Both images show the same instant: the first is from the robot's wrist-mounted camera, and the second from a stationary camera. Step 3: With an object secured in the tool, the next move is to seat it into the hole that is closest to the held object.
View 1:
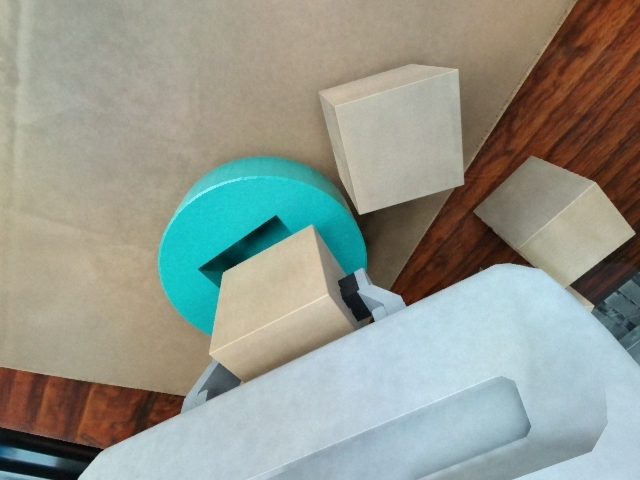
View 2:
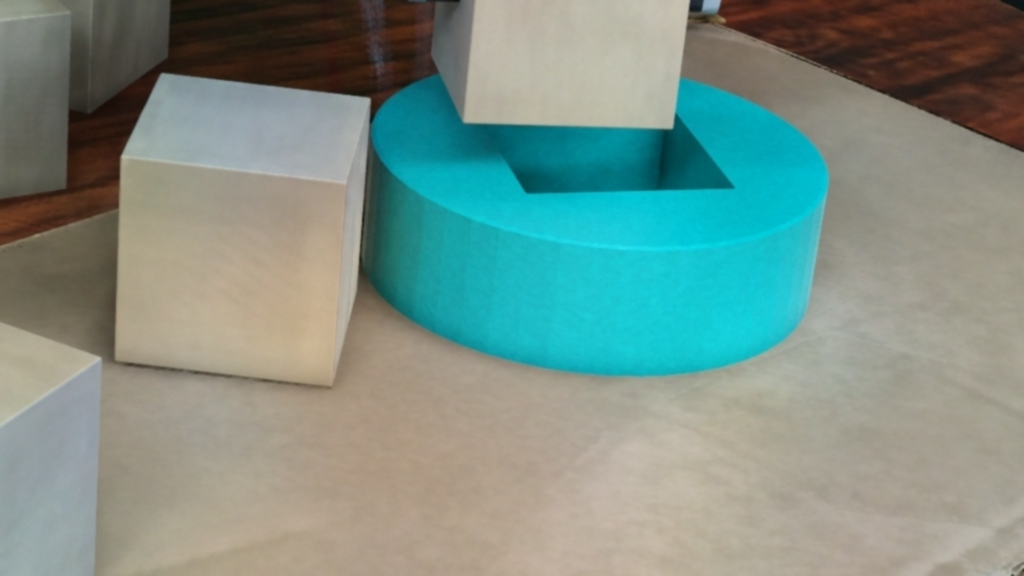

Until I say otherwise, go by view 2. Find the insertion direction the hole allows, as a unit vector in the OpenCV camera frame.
[-0.10, 0.89, 0.45]
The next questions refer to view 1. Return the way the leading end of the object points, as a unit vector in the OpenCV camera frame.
[-0.14, -0.54, 0.83]
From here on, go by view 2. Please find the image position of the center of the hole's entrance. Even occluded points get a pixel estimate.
[600, 146]
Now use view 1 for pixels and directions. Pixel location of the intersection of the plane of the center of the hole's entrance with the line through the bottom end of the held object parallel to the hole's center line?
[291, 267]
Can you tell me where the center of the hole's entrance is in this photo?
[267, 274]
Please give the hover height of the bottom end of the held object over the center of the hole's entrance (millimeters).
15.0 mm
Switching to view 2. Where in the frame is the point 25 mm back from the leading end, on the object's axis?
[557, 9]
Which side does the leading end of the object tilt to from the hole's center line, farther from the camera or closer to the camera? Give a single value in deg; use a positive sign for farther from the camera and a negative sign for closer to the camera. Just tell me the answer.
-3.6
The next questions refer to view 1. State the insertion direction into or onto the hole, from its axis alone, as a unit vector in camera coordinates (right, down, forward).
[-0.12, -0.49, 0.86]
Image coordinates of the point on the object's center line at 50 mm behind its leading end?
[300, 346]
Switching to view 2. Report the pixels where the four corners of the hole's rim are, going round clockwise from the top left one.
[471, 106], [668, 103], [735, 188], [525, 193]
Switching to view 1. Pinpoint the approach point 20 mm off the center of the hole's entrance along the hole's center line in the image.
[266, 293]
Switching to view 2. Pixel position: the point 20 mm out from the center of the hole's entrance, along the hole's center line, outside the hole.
[608, 83]
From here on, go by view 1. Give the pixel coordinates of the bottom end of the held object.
[292, 281]
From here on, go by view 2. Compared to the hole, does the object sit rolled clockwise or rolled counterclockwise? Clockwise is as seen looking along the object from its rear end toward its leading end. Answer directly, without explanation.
clockwise
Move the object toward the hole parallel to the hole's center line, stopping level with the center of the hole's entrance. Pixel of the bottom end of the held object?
[543, 139]
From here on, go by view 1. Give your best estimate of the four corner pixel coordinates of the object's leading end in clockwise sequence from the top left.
[222, 272], [312, 223], [355, 289], [276, 328]
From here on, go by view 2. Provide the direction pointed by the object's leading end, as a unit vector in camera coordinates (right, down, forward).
[-0.10, 0.92, 0.39]
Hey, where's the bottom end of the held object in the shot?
[548, 92]
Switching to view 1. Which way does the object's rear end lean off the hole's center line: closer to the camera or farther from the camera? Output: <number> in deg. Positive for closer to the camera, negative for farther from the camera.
-3.3
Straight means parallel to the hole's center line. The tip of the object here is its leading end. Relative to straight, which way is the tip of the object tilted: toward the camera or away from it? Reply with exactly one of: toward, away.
toward
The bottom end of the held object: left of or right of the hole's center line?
right
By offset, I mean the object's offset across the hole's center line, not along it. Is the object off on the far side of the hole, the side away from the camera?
No
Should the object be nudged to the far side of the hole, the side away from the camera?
Yes
